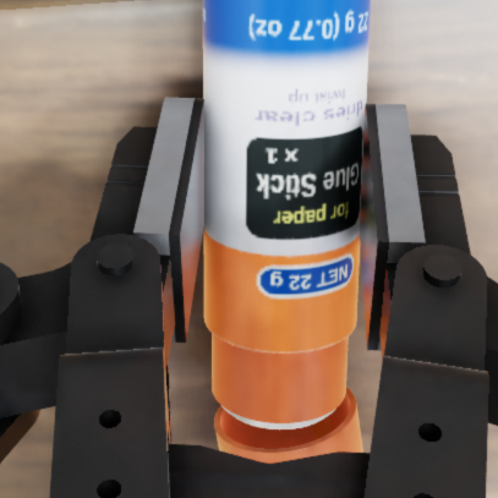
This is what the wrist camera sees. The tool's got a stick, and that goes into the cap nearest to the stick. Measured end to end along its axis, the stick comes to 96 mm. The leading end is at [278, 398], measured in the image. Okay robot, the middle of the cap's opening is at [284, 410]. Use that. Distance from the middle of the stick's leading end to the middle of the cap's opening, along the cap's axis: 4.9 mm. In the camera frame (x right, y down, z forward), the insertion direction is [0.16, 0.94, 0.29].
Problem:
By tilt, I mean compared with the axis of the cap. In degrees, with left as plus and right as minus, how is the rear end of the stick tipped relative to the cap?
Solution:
-9°
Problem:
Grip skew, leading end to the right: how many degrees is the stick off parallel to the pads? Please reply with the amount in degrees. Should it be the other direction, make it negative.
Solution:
0
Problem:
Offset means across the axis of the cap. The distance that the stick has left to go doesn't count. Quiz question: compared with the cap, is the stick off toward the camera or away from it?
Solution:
Toward it
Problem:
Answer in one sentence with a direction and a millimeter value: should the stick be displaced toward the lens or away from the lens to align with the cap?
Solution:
It should be displaced 4 mm away from the lens.
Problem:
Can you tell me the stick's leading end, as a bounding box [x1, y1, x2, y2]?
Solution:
[217, 368, 339, 432]
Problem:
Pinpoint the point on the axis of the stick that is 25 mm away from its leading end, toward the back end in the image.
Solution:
[281, 275]
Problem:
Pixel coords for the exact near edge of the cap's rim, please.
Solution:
[291, 447]
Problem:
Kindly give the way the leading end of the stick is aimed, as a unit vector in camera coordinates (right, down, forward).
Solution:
[-0.01, 0.95, 0.30]
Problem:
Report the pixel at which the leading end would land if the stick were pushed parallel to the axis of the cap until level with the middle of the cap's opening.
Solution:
[282, 421]
